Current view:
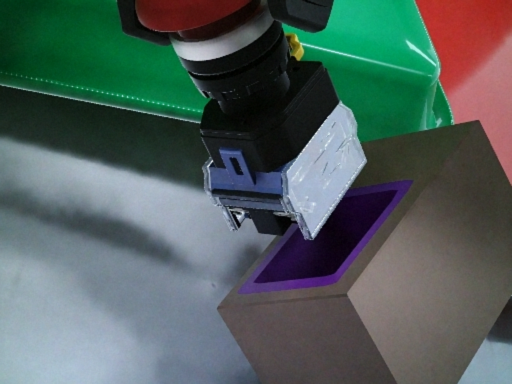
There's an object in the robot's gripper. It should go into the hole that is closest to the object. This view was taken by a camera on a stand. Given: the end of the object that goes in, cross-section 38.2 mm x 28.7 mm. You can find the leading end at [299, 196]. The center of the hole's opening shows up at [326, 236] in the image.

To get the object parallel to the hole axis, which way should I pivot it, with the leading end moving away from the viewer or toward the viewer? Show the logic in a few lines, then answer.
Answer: If it were straight, the object would be seen about 68° from end-on
It's seen about 56° from end-on
Its rear end leans 68 - 56 = 12° toward the viewer, so its leading end points away from the viewer
Answer: toward
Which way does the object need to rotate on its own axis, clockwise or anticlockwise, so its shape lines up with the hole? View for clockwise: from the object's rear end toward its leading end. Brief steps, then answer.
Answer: Across its leading end, its midline runs from [259, 193] to [341, 200]
Matched to the hole, that would run from [258, 194] to [342, 198]
So it's rolled about 2° clockwise
Answer: anticlockwise
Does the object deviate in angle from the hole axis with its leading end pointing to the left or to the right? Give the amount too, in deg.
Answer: left, 4°
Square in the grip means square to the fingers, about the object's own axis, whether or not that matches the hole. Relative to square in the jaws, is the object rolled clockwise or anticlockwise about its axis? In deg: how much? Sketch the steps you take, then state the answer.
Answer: Across its leading end, its midline runs from [259, 193] to [341, 200]
Square in the fingers, that would run from [256, 197] to [343, 195]
So it's rolled about 7° clockwise
Answer: clockwise, 7°
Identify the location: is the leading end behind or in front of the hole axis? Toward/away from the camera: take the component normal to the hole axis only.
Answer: behind
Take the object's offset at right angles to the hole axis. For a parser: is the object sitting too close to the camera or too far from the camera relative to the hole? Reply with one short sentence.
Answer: It is too far from the camera.
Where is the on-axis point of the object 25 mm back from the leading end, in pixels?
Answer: [268, 126]
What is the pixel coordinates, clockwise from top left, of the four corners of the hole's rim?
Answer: [319, 201], [401, 188], [335, 275], [250, 284]
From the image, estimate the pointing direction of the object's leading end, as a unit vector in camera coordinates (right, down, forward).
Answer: [0.35, 0.75, 0.55]
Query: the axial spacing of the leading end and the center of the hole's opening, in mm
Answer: 9.3 mm
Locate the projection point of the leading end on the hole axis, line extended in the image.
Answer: [311, 208]
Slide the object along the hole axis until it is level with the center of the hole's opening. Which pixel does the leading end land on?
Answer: [314, 223]
